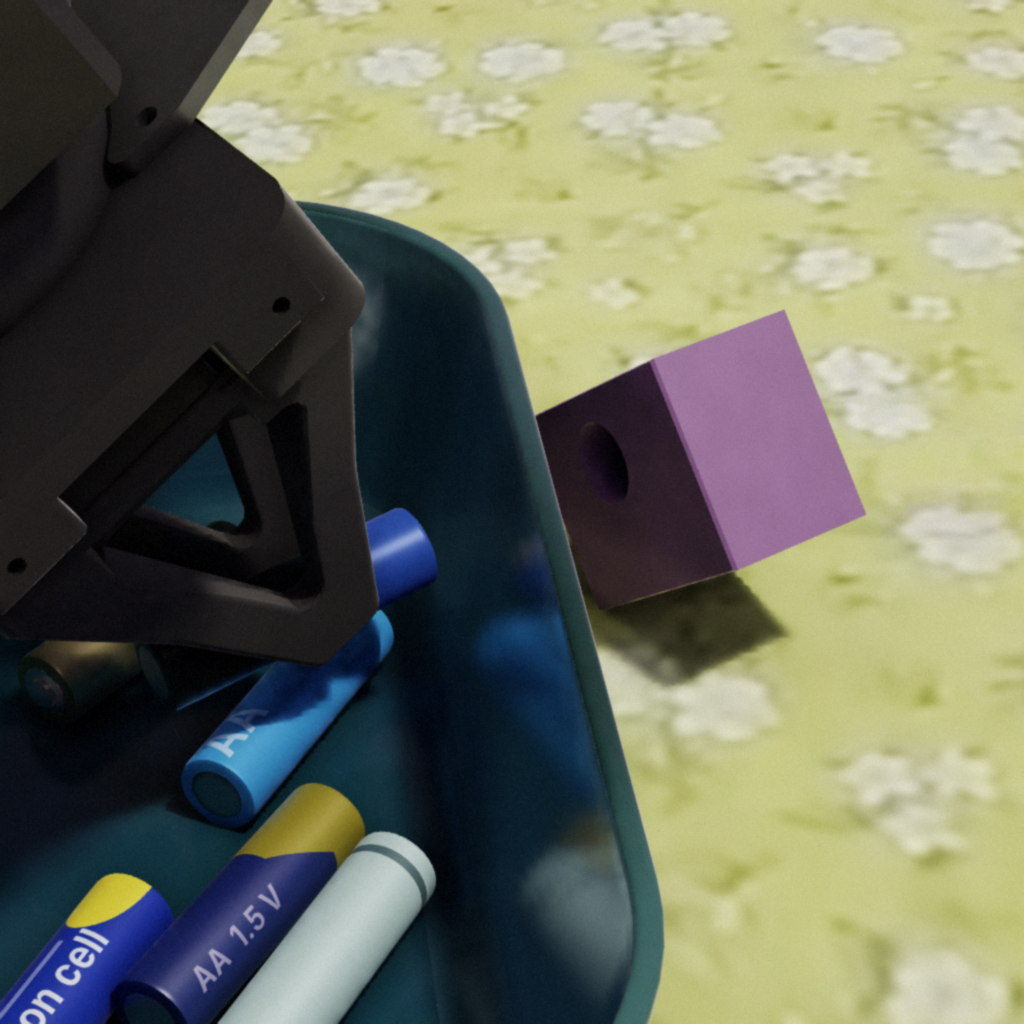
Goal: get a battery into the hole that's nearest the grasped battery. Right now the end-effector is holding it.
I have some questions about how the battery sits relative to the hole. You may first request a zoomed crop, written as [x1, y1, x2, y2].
[300, 230, 770, 700]
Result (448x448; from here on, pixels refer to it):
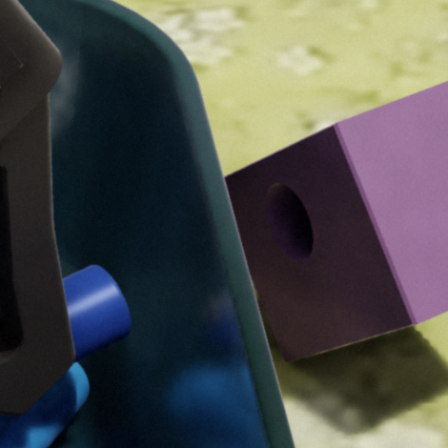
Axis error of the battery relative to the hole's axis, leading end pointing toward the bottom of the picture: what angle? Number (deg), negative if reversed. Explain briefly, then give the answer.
Leading end at (118, 296)
10 mm back along its center line: (68, 320)
If it were straight, that would be at (68, 316)
The difference has a component of 4.2 px toward the bottom of the picture
At about 5.85 px/mm, that's 4.2 / 5.85 = 0.7 mm
Its tail end leans asin(0.7 / 10) = 4° that way, so its leading end points toward the top of the picture
Answer: -4
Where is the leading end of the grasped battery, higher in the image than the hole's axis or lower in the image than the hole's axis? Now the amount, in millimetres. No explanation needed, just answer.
1.1 mm lower
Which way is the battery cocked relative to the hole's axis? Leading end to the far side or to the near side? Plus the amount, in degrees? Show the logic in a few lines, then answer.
If it were straight, the battery would be seen about 65° from end-on
It's seen about 69° from end-on
Its tail end leans 69 - 65 = 4° to the far side, so its leading end points to the near side
Answer: 4° to the near side
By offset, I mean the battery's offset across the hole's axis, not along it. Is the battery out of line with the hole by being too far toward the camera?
Yes
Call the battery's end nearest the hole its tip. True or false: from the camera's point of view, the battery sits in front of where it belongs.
True
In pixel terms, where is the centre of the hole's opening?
(288, 222)
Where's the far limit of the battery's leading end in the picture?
(105, 301)
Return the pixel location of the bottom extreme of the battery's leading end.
(133, 329)
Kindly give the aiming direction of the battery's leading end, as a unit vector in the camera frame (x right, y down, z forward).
[0.83, -0.41, 0.39]
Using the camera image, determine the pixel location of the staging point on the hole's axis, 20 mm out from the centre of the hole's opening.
(198, 258)
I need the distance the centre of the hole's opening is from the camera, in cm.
43.4 cm
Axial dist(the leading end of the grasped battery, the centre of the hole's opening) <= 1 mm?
no
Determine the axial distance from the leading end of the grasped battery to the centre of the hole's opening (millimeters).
40.0
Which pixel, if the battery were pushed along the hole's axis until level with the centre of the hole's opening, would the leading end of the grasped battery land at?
(305, 222)
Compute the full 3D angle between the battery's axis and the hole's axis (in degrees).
6
